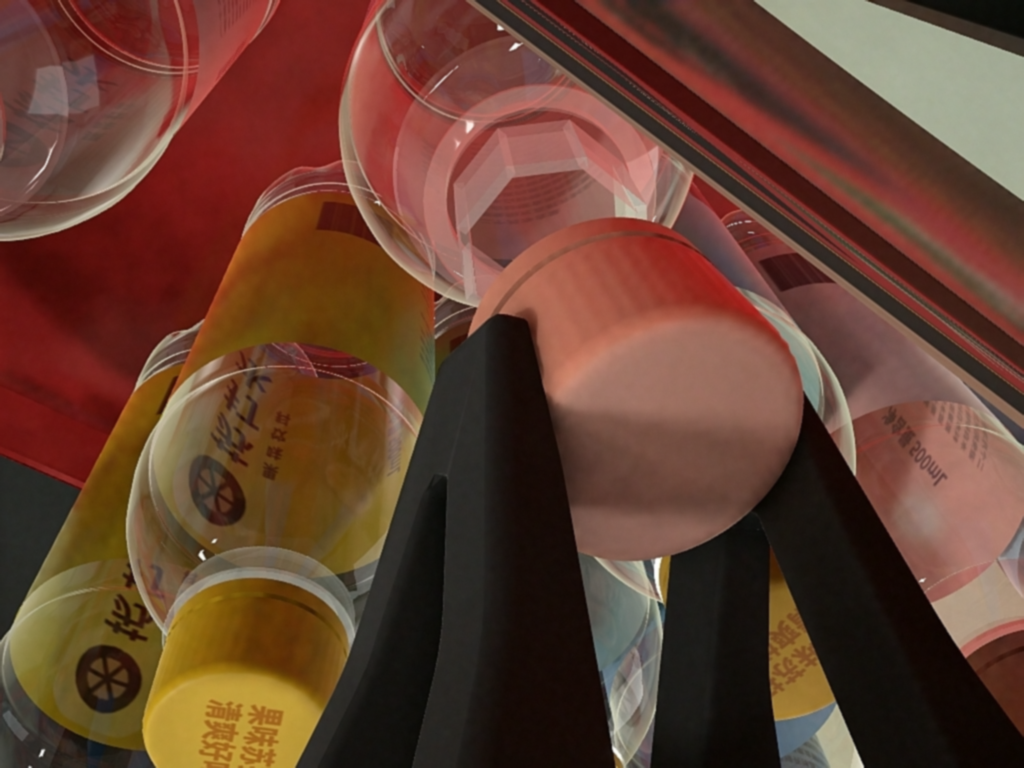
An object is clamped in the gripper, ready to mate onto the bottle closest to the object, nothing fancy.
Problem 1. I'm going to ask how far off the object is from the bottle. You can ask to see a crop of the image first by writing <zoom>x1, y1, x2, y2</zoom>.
<zoom>360, 40, 800, 480</zoom>
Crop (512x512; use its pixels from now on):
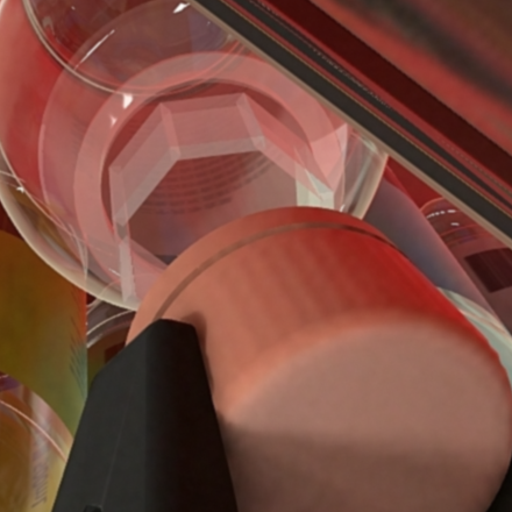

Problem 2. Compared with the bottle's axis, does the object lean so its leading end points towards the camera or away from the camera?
towards

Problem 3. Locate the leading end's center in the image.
x=275, y=353

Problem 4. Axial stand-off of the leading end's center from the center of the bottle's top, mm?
15 mm

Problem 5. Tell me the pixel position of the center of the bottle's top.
x=226, y=247

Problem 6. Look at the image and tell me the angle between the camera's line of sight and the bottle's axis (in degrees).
22

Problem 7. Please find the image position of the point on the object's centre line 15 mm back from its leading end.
x=336, y=440

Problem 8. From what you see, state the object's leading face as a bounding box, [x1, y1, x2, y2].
[122, 206, 419, 482]

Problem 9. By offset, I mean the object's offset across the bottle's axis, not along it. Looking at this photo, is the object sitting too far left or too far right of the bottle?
It's sitting too far right.

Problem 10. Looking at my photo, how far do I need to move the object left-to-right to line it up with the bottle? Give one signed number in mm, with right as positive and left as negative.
-2 mm

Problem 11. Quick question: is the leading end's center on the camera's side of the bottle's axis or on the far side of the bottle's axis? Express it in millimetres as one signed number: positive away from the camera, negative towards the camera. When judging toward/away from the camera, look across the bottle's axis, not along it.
5

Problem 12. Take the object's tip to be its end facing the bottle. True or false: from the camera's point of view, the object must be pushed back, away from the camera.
False

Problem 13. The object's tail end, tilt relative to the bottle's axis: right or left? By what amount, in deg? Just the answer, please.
11 degrees right

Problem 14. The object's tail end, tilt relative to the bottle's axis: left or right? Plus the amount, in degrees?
11 degrees right

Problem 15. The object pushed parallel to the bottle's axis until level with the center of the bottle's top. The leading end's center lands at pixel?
x=254, y=289

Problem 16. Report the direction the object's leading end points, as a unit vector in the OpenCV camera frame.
[-0.28, -0.51, 0.81]
